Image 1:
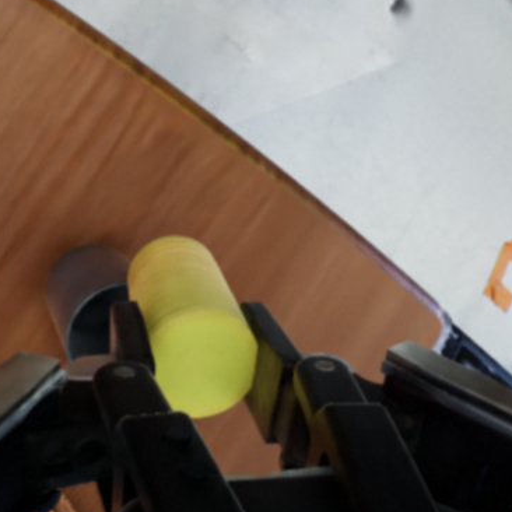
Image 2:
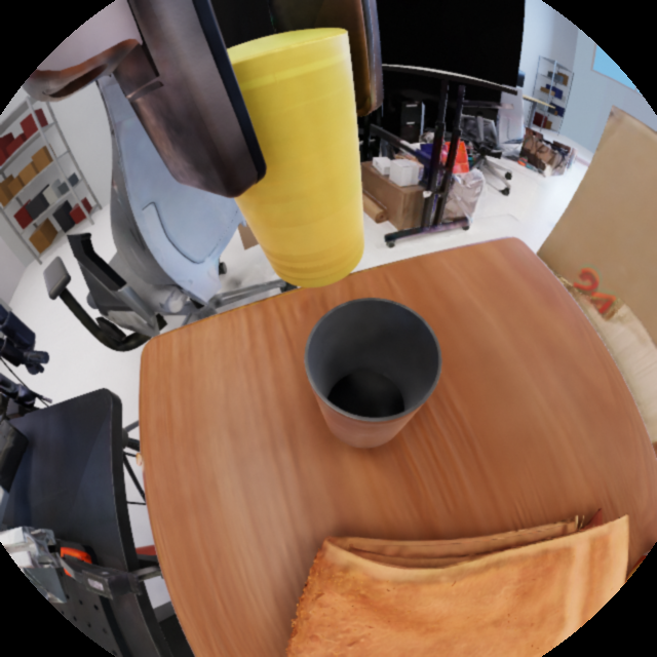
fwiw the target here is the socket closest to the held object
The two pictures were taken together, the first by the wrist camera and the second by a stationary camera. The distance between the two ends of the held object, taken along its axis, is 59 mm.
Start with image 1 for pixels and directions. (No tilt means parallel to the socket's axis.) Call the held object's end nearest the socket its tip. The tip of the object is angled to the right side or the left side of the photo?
It is angled to the right side.
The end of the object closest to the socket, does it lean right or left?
It leans right.
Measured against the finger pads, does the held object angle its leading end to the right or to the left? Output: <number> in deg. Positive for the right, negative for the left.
2.2
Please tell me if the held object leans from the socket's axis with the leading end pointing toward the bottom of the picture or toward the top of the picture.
up
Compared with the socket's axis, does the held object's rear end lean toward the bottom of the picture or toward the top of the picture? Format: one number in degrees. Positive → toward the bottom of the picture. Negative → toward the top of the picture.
4.6
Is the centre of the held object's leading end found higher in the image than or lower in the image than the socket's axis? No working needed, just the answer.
higher
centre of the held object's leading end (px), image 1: x=172, y=278
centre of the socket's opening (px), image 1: x=124, y=339
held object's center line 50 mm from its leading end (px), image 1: x=195, y=349
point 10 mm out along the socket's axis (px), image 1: x=131, y=349
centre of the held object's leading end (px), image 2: x=316, y=246
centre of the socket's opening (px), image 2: x=374, y=352
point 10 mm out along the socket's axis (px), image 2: x=376, y=335
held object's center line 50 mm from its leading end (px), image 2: x=269, y=87
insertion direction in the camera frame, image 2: [0.08, 0.54, 0.84]
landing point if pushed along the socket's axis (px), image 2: x=322, y=291
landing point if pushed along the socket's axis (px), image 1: x=154, y=262
